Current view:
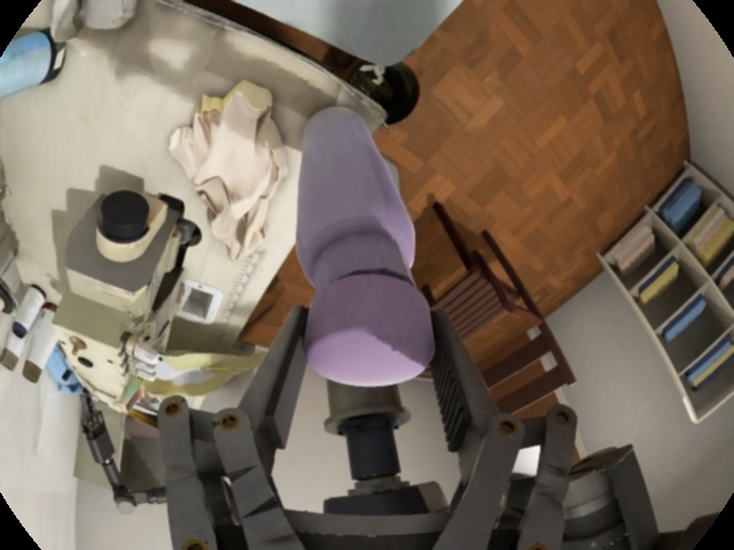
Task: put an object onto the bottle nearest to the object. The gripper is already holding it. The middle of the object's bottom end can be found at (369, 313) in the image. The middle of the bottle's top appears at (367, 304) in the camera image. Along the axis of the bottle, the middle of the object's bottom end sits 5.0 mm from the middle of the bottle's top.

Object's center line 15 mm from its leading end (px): (369, 341)
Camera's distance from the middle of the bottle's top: 14.1 cm
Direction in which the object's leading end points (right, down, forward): [0.01, -0.73, 0.68]
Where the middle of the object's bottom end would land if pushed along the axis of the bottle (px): (367, 305)
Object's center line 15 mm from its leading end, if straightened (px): (374, 340)
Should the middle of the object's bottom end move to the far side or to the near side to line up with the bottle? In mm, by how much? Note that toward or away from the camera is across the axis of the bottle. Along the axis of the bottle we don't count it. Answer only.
0 mm
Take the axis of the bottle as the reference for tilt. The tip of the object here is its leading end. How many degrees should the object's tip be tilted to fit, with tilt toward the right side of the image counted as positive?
-9°
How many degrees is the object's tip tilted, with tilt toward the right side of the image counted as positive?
9°
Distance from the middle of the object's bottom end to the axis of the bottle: 0 mm
